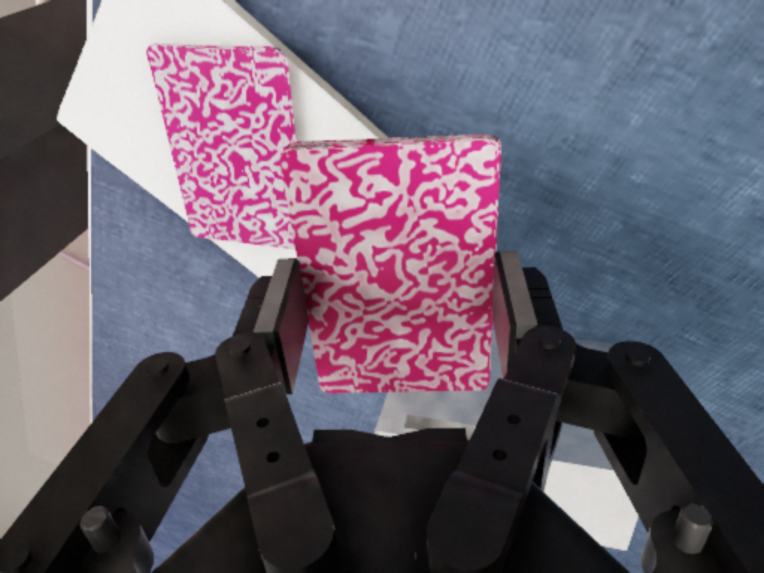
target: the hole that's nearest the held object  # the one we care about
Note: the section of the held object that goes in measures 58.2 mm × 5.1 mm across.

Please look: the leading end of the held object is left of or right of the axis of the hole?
Left
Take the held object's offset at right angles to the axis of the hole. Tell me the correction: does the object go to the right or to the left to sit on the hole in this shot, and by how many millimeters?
To the right, 27.0 millimeters
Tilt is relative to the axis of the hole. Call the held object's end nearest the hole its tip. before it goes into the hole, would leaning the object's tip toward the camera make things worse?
yes
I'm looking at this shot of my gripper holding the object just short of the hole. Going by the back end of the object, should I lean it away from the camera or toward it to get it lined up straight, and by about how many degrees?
Toward the camera, 4°
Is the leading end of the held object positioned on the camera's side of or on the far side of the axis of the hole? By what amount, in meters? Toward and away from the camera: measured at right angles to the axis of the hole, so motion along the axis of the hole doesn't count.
0.0174 m to the camera's side
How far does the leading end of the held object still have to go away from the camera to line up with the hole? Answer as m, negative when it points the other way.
0.0174
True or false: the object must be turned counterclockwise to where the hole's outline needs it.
False
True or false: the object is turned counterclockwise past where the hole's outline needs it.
True
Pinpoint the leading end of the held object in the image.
(404, 388)
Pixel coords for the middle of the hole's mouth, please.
(477, 432)
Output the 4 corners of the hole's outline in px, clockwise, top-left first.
(407, 414), (554, 437), (553, 452), (403, 427)
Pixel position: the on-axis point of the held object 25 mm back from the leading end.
(400, 331)
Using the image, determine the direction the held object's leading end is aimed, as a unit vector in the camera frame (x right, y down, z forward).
[0.07, 0.83, 0.55]
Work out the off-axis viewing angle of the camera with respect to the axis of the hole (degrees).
39
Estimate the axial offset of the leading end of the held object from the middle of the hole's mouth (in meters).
0.0437
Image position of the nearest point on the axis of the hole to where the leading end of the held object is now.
(481, 354)
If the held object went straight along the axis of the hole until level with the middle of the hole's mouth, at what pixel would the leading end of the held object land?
(408, 467)
